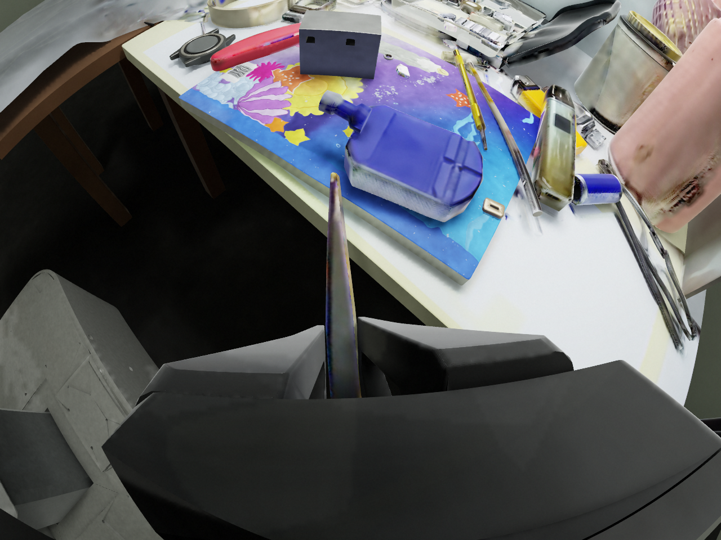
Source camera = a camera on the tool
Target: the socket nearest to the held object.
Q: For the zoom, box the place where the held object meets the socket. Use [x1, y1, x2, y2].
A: [130, 0, 460, 330]
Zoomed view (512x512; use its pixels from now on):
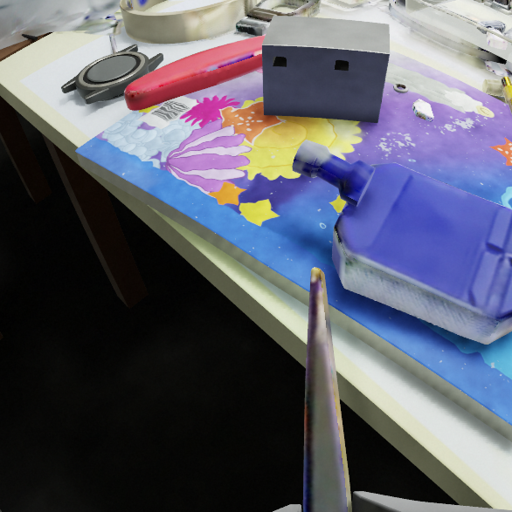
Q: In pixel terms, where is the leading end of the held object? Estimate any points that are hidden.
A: [316, 268]
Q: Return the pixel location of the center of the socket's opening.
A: [341, 65]
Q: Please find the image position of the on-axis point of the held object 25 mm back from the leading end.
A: [321, 368]
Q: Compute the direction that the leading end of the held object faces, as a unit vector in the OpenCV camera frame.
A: [-0.06, -0.99, 0.13]
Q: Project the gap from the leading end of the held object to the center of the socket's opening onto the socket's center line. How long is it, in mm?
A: 111 mm
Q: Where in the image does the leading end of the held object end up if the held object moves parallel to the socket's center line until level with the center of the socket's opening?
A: [341, 50]
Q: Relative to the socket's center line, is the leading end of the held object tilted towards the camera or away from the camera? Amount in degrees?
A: 13° towards
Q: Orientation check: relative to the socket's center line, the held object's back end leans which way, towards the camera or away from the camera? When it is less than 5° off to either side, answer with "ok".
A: away
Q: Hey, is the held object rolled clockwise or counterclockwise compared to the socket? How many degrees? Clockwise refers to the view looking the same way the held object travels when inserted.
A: 22° counterclockwise
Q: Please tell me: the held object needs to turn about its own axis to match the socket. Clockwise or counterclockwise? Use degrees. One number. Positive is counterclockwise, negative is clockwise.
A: -22
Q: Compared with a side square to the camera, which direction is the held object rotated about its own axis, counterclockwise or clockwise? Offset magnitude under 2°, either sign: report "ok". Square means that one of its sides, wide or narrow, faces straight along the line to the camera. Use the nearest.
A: counterclockwise
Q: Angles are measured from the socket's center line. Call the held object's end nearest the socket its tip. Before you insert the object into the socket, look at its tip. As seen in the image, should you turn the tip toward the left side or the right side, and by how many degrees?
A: The right side, 7 degrees
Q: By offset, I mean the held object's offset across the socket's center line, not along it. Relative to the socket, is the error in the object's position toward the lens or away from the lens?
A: Toward the lens
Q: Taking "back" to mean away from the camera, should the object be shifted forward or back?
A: back
